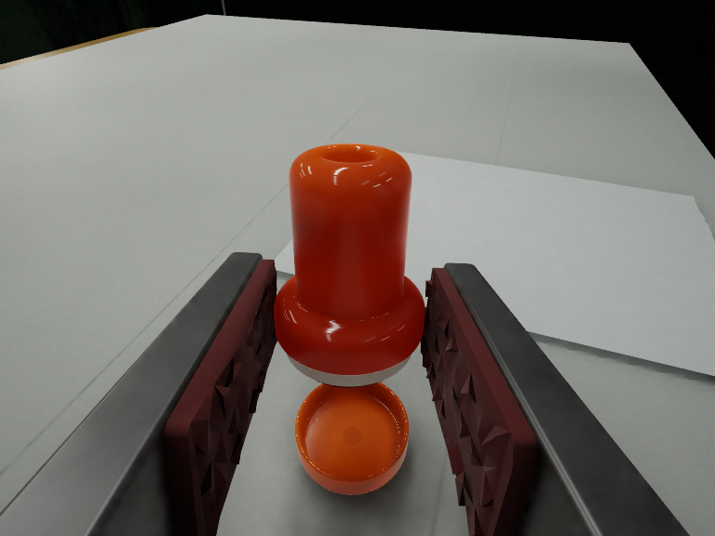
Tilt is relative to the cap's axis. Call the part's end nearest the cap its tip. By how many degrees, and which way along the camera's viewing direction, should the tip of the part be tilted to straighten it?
10° away from the camera
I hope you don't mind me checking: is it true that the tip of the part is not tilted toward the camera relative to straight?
No
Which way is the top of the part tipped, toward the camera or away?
away
